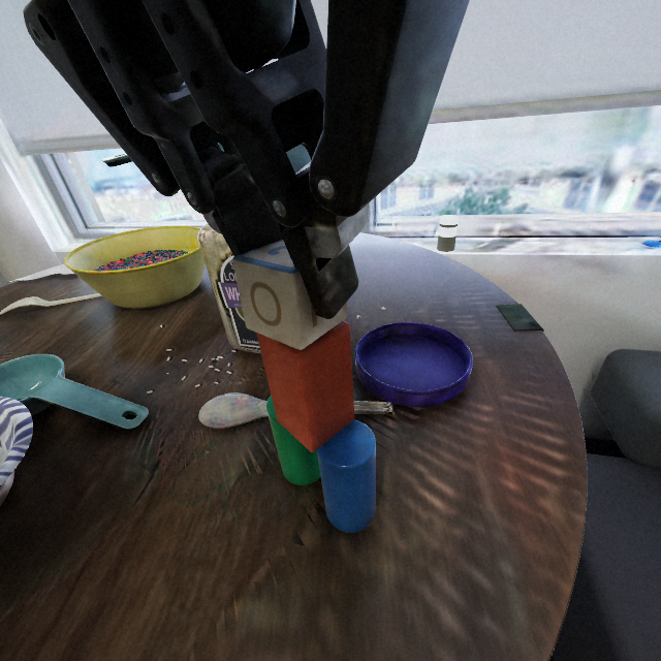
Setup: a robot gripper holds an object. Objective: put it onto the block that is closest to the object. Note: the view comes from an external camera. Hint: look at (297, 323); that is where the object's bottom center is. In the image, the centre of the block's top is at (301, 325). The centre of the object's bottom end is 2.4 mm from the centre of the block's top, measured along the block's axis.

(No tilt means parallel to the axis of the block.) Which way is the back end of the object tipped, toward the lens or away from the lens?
Away from the lens

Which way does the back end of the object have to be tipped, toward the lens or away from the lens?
Toward the lens

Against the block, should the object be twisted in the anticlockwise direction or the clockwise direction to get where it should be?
clockwise

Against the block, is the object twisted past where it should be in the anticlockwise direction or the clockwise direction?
anticlockwise

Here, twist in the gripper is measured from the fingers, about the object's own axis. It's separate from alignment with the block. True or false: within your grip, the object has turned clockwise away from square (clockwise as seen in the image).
False

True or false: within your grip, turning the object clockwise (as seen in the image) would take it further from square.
False

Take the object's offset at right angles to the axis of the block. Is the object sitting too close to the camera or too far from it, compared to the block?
Too close

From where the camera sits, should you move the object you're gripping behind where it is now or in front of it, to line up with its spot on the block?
Behind

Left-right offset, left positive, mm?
2 mm

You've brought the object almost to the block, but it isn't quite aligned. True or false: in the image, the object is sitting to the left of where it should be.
True

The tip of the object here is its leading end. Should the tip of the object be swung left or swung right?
It should be swung right.
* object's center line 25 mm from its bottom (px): (291, 266)
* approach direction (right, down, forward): [0.07, 0.83, 0.55]
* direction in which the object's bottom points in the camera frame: [0.05, 0.86, 0.51]
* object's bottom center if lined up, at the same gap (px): (301, 320)
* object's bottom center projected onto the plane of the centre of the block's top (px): (298, 328)
